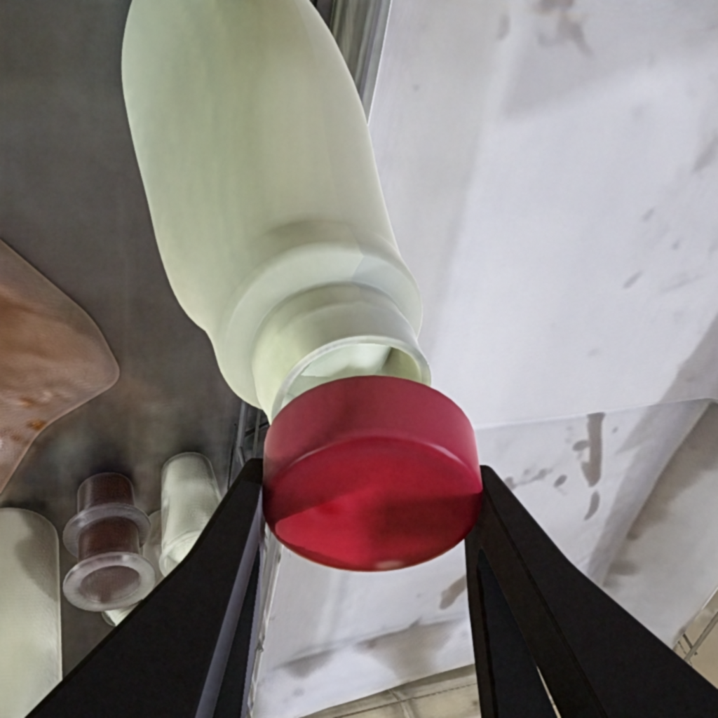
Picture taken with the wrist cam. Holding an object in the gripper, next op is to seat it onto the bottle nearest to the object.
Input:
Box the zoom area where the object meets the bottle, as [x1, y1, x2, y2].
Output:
[80, 230, 480, 630]
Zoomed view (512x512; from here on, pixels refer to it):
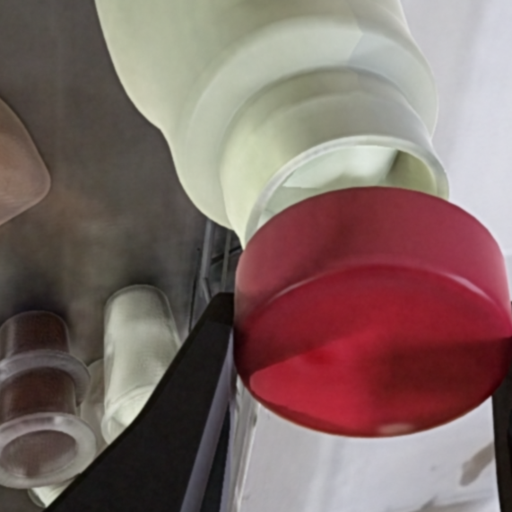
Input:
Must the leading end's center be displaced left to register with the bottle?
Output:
No
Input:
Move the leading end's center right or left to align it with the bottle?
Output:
Right
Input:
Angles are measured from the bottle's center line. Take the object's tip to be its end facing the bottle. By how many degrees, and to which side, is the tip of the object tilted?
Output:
16.1° to the right
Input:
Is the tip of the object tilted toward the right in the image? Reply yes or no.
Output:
yes
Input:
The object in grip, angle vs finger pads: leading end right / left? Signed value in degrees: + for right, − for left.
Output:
-0.1
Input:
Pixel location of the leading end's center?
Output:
(371, 283)
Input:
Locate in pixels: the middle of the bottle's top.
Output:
(349, 222)
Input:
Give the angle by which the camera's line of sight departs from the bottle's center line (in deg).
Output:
45.5
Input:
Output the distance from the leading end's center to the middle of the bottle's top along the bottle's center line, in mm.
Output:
14
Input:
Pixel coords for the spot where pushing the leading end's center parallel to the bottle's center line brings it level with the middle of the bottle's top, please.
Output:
(344, 222)
